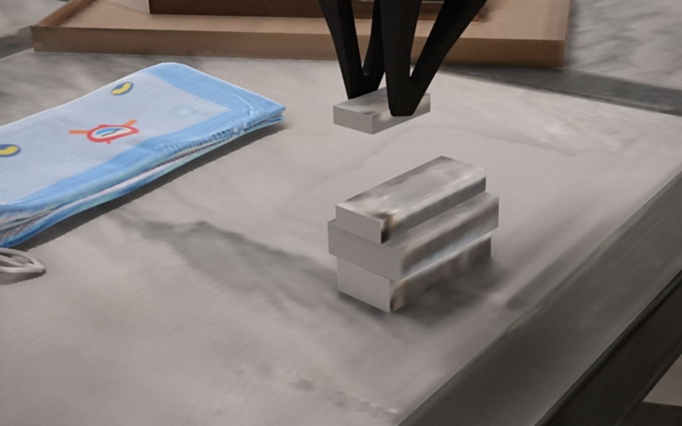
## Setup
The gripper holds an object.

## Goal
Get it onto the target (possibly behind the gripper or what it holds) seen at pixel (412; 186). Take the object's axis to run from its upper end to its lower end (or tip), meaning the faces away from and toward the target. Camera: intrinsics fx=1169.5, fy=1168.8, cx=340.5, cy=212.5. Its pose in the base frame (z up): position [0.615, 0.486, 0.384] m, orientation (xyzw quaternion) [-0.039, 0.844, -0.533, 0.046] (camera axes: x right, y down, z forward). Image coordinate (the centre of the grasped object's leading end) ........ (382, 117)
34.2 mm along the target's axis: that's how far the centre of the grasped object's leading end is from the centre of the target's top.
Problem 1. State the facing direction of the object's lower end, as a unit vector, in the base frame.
[0.01, 0.03, -1.00]

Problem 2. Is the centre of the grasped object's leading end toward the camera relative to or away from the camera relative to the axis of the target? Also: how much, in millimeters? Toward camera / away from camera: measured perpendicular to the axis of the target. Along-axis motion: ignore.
Away, 6 mm

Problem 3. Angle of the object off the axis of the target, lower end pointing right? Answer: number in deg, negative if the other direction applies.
-1

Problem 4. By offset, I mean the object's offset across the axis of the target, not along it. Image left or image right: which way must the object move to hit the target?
Image right

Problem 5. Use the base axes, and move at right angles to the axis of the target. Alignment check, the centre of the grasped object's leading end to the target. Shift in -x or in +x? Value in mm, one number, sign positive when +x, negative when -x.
-15

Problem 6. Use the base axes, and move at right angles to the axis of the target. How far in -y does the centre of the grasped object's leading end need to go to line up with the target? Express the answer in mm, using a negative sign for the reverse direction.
-5

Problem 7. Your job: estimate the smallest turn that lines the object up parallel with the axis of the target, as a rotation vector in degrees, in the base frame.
[-2, 0, 0]

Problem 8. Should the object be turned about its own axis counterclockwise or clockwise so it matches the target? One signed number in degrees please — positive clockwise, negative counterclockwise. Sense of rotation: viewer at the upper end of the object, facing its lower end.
1

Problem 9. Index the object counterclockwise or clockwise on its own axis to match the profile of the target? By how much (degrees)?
Clockwise, 1 degree

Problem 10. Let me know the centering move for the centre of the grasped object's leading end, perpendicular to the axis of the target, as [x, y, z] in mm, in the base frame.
[-14.6, 4.7, 0.0]
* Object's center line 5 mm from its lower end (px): (382, 107)
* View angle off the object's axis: 71 degrees
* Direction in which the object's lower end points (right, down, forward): [0.03, 0.92, 0.40]
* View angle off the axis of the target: 66 degrees
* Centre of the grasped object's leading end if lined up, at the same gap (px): (412, 121)
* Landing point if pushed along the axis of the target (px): (383, 182)
